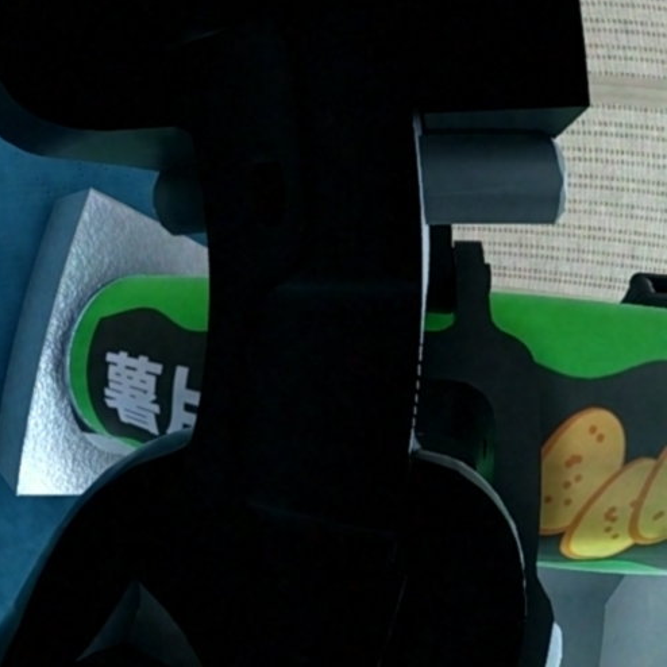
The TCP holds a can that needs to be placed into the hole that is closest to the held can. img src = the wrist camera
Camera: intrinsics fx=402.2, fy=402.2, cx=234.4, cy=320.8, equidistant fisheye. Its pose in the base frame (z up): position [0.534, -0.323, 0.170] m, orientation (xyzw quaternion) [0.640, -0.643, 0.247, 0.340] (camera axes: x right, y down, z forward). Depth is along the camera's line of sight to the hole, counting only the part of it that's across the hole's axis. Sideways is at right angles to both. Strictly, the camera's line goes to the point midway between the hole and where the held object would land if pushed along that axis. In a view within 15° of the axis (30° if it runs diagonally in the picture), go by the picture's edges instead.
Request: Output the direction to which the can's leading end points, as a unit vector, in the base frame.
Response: [-0.03, 0.11, -0.99]

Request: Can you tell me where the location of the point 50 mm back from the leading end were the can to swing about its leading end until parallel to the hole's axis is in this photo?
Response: [225, 386]

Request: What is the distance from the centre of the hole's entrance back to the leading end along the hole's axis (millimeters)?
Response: 5 mm

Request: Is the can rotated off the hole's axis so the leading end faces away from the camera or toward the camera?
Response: toward

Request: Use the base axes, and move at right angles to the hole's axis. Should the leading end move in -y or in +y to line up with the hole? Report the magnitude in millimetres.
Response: -y, 6 mm

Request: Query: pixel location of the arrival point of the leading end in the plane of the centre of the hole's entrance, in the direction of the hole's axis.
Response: [127, 355]

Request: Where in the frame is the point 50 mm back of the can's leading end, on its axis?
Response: [235, 380]

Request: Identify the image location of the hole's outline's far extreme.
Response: [192, 396]

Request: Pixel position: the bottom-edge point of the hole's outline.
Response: [115, 453]

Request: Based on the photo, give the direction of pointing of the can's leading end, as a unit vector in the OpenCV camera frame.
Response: [-0.82, -0.09, 0.57]

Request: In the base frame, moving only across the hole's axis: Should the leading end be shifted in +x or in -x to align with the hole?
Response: -x

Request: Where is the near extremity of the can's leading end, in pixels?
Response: [68, 331]

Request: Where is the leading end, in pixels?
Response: [134, 358]

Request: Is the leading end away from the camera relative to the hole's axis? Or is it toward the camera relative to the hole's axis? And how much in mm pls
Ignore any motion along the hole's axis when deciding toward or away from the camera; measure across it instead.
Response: toward, 10 mm

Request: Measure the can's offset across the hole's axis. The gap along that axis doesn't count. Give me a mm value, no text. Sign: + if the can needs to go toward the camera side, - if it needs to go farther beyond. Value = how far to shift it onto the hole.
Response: -10

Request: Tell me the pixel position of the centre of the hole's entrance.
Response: [140, 379]

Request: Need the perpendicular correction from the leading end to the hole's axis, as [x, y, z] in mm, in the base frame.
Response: [-10.9, -6.4, 0.0]
